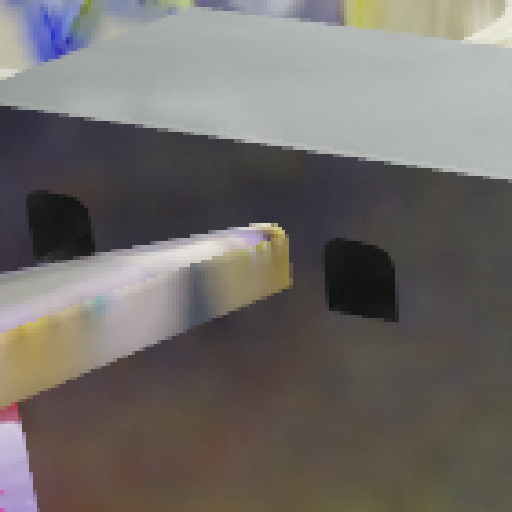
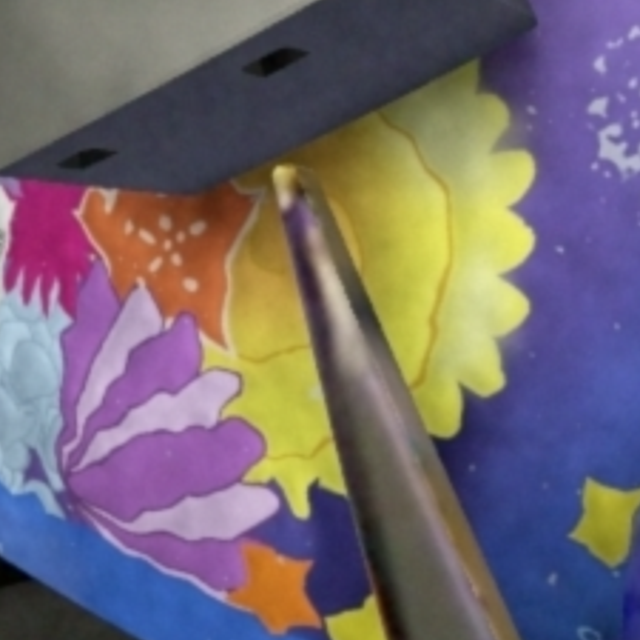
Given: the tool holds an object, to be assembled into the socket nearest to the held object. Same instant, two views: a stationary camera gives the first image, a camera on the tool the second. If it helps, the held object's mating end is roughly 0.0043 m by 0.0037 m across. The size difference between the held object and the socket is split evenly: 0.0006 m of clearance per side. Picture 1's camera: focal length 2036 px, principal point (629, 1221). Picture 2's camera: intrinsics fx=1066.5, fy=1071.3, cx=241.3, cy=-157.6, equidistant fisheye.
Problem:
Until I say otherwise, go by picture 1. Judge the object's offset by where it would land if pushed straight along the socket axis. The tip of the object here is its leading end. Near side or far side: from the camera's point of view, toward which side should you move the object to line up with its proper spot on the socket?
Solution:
Far side

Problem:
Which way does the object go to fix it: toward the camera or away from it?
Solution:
Away from the camera, 3.1 mm.

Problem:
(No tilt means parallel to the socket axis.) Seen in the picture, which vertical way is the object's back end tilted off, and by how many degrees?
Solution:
Up, 5°

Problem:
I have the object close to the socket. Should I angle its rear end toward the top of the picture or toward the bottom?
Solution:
Bottom

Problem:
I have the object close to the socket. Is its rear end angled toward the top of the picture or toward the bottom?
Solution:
Top

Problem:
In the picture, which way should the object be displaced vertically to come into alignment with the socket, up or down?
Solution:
Down

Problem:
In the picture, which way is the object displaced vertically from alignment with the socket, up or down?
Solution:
Up

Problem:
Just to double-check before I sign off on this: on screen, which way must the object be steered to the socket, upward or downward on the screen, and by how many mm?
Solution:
Downward, 3.8 mm

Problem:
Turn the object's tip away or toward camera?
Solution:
toward

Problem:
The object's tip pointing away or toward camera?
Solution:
away

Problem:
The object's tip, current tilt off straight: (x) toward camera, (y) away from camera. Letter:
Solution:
y
